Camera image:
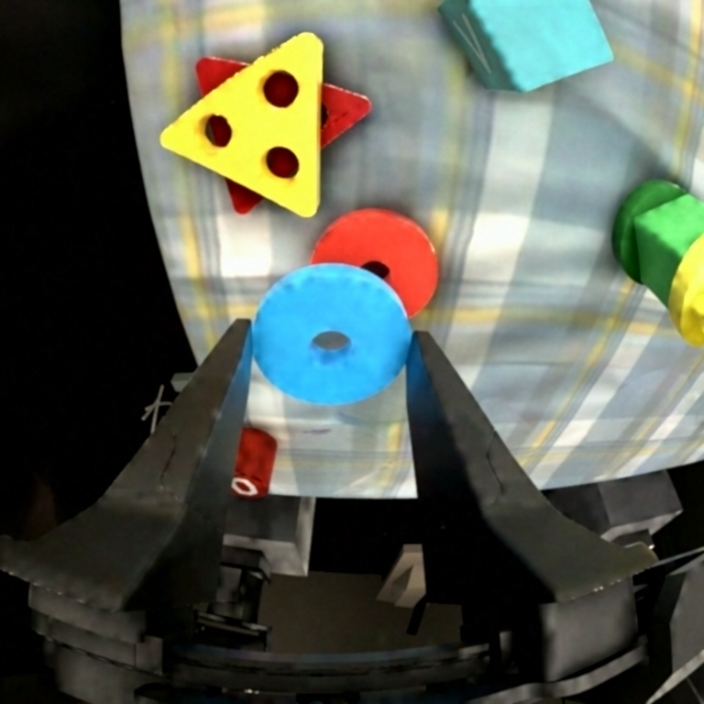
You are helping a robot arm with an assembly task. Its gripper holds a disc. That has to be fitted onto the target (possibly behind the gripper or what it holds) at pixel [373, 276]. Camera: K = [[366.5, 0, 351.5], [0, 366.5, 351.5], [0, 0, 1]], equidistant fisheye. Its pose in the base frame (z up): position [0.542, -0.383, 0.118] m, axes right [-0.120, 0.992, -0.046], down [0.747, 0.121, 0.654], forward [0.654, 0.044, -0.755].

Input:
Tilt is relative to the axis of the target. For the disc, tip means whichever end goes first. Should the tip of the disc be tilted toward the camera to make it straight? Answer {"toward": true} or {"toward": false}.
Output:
{"toward": true}
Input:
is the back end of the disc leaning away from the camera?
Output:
no
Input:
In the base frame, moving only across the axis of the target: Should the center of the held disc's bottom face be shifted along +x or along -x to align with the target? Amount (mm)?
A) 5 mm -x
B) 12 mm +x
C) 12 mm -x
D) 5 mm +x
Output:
A
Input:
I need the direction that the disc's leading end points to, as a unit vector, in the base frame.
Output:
[0.06, -0.09, -0.99]
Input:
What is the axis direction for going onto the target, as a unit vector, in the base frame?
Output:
[0.00, 0.00, -1.00]
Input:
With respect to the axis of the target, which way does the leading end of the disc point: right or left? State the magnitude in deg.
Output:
Left, 5°
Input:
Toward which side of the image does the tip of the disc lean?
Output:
Left
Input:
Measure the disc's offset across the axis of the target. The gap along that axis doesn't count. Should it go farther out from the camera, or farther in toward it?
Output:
Farther in toward the camera, 5 mm.
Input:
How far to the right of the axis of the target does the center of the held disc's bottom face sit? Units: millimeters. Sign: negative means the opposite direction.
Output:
-12
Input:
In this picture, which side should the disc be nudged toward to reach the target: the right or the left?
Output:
It should be nudged toward the right.
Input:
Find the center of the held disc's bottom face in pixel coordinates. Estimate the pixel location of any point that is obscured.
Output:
[330, 333]
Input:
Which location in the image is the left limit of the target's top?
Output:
[309, 272]
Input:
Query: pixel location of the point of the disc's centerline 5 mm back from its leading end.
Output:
[331, 343]
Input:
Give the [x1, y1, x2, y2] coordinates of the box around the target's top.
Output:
[310, 215, 438, 327]
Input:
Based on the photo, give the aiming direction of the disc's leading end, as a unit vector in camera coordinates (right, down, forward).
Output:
[-0.05, -0.61, 0.79]
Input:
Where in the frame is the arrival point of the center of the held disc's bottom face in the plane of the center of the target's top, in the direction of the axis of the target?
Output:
[338, 285]
